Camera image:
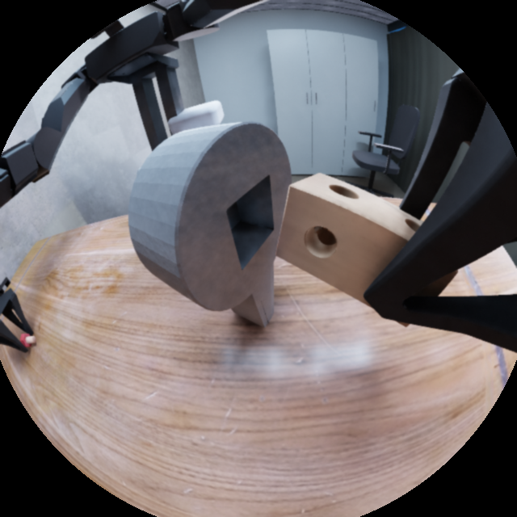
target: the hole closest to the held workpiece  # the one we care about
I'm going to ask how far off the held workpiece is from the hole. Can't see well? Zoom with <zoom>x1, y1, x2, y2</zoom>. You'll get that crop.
<zoom>180, 60, 470, 350</zoom>
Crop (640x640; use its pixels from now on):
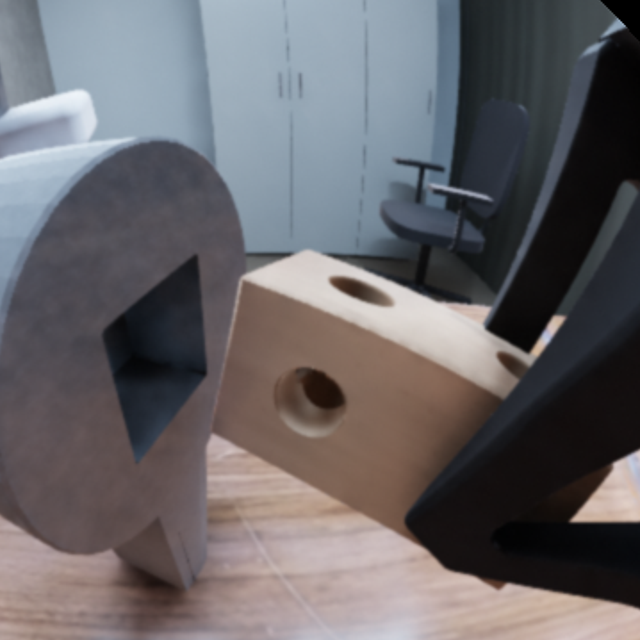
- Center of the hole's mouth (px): [166, 357]
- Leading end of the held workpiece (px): [261, 334]
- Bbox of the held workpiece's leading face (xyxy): [207, 248, 305, 433]
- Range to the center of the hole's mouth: 8.2 cm
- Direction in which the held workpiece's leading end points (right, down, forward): [-0.81, -0.45, 0.38]
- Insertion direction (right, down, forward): [-0.86, -0.31, 0.41]
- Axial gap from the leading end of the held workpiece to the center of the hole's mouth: 15.9 mm
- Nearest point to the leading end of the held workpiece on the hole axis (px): [242, 378]
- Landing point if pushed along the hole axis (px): [186, 317]
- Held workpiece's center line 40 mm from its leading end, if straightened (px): [470, 396]
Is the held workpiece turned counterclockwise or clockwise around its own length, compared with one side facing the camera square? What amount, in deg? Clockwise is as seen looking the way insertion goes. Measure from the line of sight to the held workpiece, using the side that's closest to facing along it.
Counterclockwise, 27°
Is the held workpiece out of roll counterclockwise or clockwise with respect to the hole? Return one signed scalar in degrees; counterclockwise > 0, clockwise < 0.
-11
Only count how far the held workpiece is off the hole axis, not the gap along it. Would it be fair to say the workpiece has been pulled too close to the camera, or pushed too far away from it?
pushed
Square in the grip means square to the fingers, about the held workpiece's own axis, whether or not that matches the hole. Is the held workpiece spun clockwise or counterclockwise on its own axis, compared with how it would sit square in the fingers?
Clockwise
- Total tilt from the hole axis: 9°
